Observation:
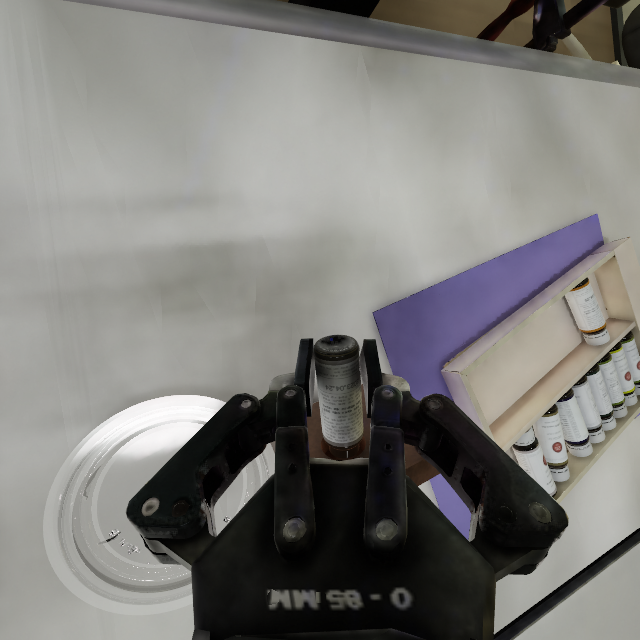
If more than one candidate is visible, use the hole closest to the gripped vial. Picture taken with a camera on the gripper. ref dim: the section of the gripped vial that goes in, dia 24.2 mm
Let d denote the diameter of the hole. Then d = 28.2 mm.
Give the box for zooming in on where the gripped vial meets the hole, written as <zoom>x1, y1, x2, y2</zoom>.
<zoom>190, 260, 430, 500</zoom>
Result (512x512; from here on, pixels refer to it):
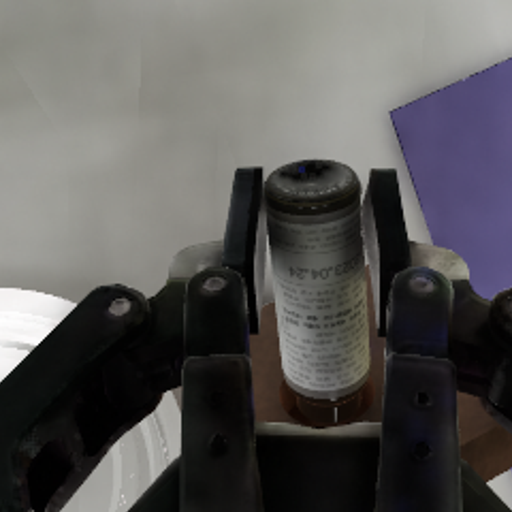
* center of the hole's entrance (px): (326, 390)
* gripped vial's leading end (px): (329, 399)
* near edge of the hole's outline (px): (330, 427)
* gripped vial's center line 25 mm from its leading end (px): (323, 326)
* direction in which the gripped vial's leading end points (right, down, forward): [0.09, 0.92, 0.38]
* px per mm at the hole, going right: 3.4
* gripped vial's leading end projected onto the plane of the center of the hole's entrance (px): (330, 409)
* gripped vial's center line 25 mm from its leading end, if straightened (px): (322, 327)
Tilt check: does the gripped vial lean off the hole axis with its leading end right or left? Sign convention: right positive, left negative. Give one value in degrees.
0
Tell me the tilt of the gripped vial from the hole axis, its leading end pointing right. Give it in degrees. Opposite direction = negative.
0
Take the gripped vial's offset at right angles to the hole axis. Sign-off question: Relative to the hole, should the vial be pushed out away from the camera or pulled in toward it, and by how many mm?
Out away from the camera, 7.6 mm
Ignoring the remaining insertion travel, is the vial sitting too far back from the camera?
No.
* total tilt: 1 degree
